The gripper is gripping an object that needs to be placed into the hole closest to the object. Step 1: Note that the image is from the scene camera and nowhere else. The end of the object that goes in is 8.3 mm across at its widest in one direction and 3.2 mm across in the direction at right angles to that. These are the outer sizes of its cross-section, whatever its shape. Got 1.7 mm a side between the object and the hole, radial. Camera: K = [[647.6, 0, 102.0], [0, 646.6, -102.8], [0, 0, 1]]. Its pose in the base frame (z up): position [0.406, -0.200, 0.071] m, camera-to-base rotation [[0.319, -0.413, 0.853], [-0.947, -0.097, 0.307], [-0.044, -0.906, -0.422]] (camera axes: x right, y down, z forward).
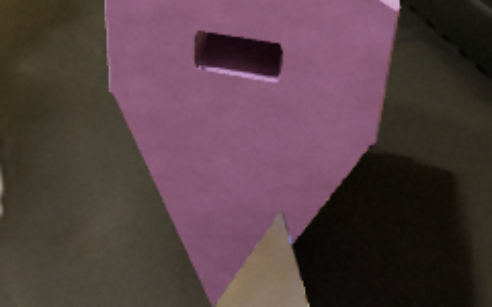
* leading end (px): x=280, y=217
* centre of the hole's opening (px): x=237, y=56
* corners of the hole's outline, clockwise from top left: x=194, y=30, x=283, y=44, x=280, y=83, x=194, y=68
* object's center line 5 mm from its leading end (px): x=275, y=257
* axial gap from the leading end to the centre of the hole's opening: 2.27 cm
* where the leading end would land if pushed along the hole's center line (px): x=294, y=73
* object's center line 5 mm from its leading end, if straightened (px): x=275, y=261
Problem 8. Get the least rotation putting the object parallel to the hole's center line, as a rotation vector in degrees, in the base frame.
[0, -6, 0]
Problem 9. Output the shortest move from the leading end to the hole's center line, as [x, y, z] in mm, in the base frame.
[0.0, 7.5, 1.2]
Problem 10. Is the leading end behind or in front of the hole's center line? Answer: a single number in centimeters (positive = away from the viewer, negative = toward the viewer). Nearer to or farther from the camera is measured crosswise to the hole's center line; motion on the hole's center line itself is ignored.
0.07
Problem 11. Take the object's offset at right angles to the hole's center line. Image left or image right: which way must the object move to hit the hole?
Image left
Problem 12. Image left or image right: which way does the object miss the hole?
Image right
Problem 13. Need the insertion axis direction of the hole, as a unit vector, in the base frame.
[1.00, 0.00, 0.00]
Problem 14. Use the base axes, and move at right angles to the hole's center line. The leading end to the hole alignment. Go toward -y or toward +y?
+y
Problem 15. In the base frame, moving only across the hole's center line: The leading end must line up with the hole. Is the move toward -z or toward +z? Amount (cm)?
+z, 0.12 cm
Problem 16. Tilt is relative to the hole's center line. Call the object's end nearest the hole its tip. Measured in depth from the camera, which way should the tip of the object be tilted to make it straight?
Toward the camera
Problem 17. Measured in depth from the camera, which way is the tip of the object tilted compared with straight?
Away from the camera
